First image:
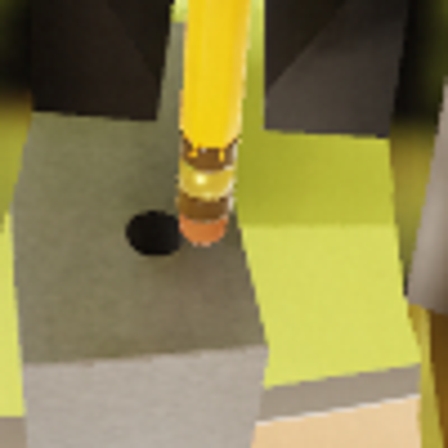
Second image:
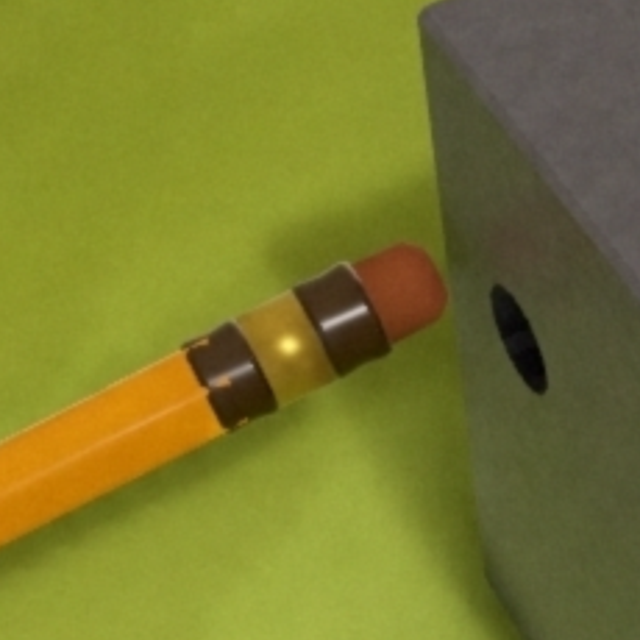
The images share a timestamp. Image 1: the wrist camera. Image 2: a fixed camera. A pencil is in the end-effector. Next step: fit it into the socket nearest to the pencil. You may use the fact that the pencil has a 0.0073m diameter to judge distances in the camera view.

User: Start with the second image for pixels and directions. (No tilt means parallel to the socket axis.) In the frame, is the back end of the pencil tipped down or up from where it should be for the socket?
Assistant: down

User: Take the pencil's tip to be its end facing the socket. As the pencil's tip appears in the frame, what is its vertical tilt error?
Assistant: Tip tilted up

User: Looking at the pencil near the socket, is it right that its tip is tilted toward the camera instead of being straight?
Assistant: Yes

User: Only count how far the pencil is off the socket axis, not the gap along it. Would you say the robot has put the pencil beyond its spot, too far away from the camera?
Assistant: Yes

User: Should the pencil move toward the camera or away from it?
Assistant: toward

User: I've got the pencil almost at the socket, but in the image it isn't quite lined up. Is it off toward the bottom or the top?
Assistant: top
